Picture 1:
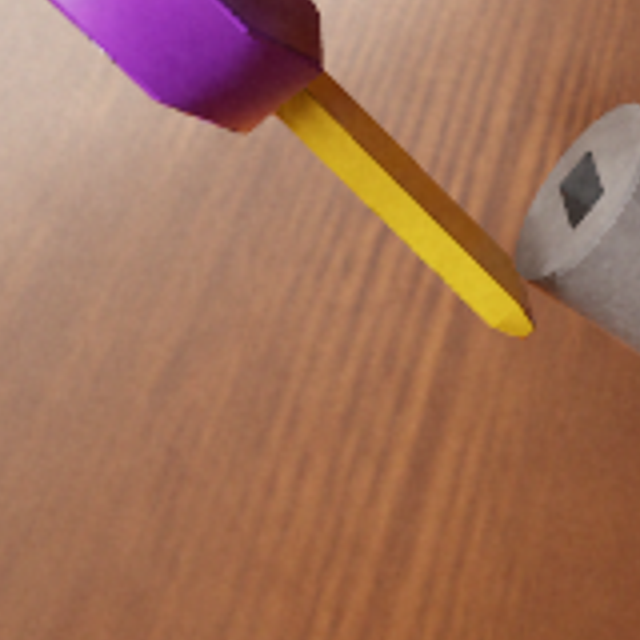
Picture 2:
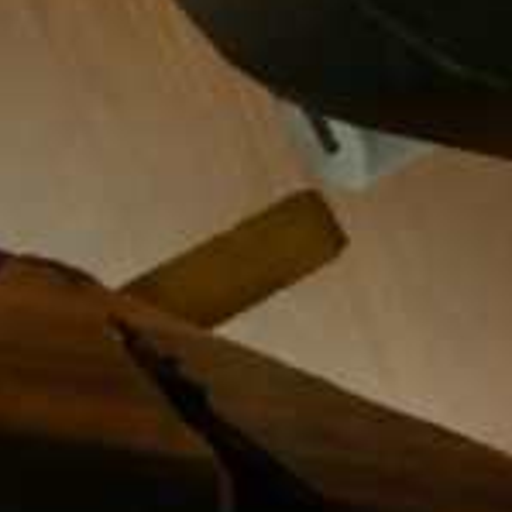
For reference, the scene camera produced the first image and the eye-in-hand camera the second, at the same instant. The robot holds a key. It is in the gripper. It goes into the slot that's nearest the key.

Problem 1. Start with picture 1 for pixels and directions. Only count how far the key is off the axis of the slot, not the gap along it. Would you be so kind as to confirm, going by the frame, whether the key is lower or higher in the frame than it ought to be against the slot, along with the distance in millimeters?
Lower, 10.7 mm

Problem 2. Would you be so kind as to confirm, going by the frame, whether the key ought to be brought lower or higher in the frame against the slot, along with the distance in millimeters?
Higher, 10.7 mm

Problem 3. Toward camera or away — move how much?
6.7 mm away from the camera.

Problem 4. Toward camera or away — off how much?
6.7 mm toward the camera.

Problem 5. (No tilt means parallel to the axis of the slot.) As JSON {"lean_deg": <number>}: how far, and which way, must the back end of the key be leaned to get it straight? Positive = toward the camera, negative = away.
{"lean_deg": -4}

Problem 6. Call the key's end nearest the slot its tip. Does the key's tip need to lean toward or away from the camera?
It needs to lean toward the camera.

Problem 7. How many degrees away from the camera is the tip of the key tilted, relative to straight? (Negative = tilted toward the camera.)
4°

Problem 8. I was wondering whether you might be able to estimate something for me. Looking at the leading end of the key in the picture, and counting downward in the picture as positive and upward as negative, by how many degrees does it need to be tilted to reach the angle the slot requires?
-11°

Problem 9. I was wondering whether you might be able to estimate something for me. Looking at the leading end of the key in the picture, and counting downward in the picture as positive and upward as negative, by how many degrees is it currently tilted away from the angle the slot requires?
+11°
